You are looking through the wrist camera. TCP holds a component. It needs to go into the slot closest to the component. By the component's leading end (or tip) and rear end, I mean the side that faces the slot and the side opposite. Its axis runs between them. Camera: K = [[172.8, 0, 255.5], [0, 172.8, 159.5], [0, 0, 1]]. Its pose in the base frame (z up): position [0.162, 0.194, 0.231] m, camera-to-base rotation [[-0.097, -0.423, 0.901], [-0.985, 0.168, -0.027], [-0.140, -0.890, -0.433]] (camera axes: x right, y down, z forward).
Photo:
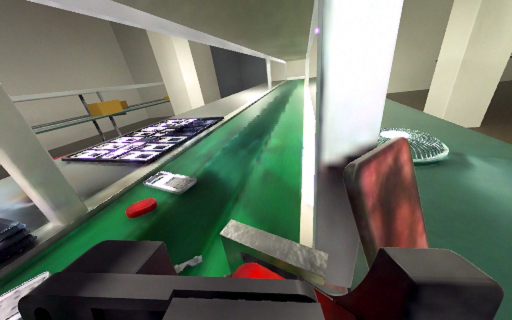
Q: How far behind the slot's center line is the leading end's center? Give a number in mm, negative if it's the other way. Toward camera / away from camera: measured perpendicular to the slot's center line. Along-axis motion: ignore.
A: -12
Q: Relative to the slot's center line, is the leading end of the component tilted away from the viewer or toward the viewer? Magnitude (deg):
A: 0°
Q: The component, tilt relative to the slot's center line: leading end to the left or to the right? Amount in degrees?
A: 1° right
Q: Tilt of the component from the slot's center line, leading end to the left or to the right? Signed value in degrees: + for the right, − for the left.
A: +1
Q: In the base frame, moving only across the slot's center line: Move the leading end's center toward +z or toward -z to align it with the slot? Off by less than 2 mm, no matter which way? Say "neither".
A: -z
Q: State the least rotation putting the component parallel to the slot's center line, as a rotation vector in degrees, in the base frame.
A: [0, 0, 1]
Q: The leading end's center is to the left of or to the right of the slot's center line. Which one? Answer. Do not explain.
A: right
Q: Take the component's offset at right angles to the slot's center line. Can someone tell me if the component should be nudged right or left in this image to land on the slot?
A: It should be nudged left.
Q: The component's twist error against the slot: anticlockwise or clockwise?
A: The twist error is clockwise.
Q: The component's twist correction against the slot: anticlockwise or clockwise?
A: The twist correction is anticlockwise.
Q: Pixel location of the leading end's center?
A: x=273, y=275
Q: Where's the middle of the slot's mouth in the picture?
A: x=268, y=268
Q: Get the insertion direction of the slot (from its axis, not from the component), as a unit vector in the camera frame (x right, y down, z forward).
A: [0.46, -0.45, 0.77]
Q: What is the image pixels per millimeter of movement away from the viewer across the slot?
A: 0.5
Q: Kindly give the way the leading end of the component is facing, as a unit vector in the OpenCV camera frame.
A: [0.47, -0.44, 0.77]
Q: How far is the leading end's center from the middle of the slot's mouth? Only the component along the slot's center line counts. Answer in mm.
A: 9 mm
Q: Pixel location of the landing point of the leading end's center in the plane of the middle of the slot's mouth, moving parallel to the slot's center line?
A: x=277, y=265
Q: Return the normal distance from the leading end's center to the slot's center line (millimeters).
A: 14
